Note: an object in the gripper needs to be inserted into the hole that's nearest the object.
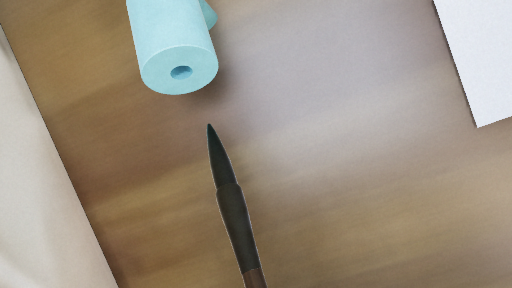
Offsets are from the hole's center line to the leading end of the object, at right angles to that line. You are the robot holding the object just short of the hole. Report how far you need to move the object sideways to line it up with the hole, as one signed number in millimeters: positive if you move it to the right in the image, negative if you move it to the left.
-6.0 mm

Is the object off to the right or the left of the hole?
It's off to the right.

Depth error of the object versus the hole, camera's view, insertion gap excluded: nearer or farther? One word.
farther

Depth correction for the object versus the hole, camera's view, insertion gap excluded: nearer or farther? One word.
nearer

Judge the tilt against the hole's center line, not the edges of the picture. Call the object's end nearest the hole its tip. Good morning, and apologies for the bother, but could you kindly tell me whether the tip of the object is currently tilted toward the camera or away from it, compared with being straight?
Away

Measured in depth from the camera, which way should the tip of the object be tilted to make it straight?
Toward the camera
